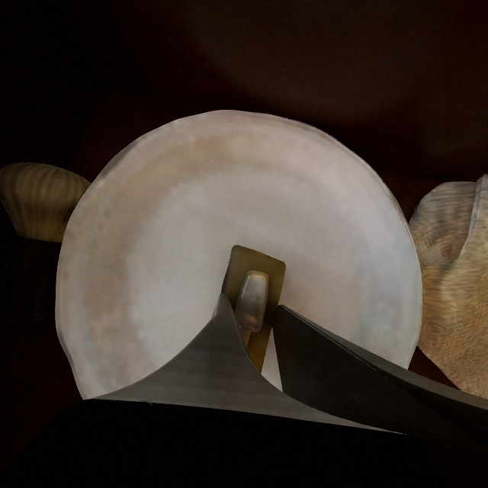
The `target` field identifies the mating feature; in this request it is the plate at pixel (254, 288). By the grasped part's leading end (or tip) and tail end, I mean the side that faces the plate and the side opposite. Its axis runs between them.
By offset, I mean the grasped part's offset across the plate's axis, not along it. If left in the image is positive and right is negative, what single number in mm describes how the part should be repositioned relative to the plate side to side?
-9.1 mm
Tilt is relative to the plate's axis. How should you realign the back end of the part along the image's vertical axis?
Tilt it up
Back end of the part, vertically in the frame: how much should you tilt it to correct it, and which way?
10°, up
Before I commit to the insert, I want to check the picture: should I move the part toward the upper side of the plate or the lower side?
Move it toward the upper side in the picture.
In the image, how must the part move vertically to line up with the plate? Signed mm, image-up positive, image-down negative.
+11.4 mm
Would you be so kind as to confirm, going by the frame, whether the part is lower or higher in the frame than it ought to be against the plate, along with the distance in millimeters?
Lower, 11.4 mm
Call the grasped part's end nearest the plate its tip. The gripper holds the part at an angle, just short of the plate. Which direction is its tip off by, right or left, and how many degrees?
Left, 5 degrees
